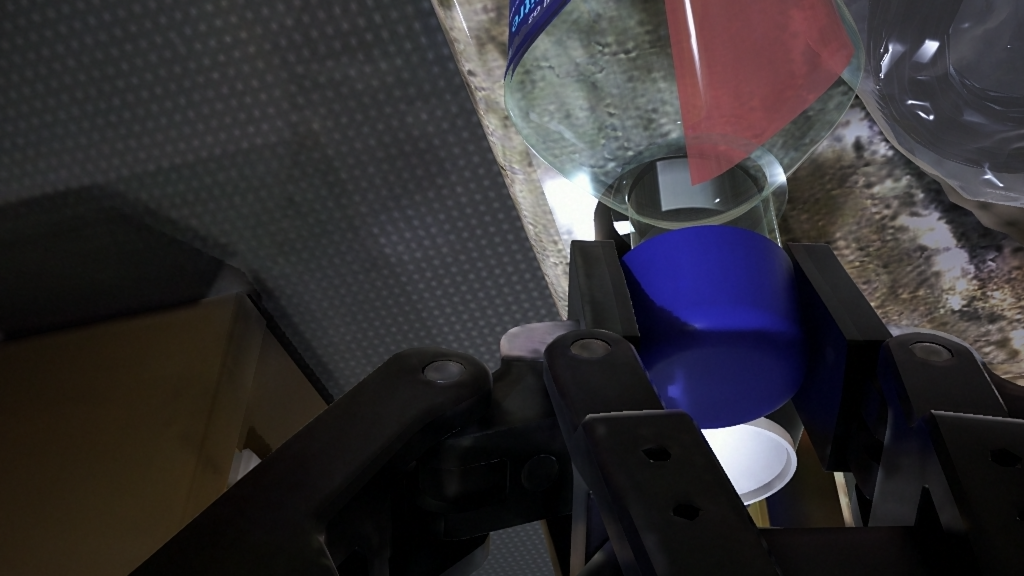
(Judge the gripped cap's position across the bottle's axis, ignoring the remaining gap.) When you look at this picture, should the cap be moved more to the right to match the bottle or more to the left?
right
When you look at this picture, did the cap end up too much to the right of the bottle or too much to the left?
left
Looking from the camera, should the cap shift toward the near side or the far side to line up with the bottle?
Far side
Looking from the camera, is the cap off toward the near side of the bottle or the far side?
Near side
